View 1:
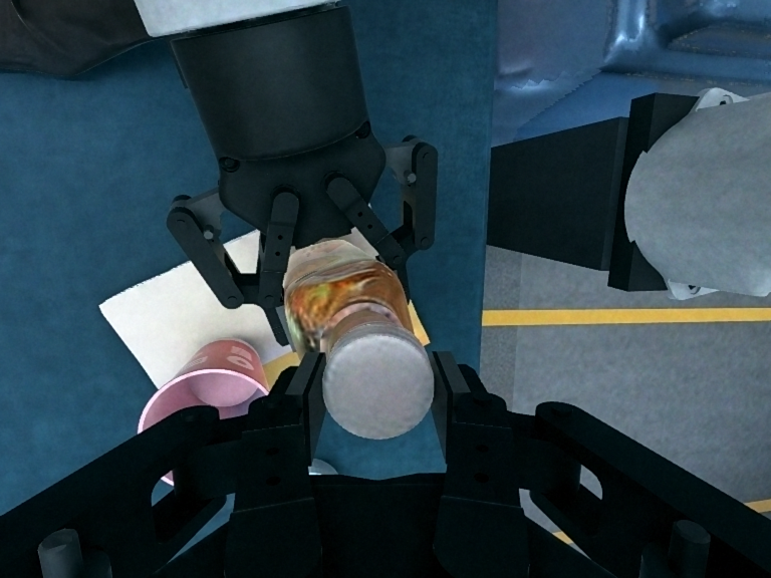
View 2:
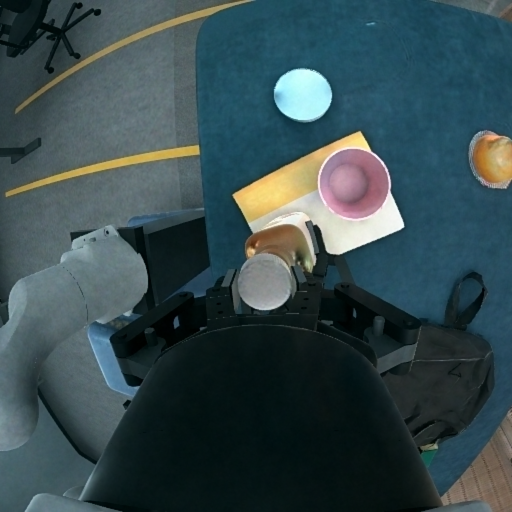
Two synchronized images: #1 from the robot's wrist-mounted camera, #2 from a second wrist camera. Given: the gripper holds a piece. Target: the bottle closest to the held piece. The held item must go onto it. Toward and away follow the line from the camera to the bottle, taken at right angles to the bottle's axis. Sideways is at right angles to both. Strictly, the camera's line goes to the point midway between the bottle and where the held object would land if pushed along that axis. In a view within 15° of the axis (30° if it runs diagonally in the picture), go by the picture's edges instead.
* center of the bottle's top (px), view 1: (368, 353)
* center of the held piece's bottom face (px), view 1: (378, 370)
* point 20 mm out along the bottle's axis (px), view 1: (379, 372)
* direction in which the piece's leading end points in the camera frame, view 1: [-0.02, -0.20, 0.98]
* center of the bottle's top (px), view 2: (269, 270)
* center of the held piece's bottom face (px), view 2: (265, 277)
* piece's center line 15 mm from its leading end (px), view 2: (265, 285)
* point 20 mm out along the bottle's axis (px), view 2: (264, 278)
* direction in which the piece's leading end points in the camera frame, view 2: [0.03, -0.27, 0.96]
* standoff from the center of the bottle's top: 17.8 mm
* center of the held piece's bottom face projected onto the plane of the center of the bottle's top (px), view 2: (269, 270)
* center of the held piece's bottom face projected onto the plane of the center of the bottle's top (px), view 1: (369, 353)

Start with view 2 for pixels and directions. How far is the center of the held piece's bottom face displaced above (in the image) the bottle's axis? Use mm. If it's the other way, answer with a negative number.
0.0

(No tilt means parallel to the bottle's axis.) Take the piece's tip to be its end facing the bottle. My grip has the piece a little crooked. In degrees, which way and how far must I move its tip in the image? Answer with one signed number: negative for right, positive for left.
-12.4°

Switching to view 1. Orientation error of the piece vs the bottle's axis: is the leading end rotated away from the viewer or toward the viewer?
away

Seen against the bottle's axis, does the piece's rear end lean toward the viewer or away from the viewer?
toward
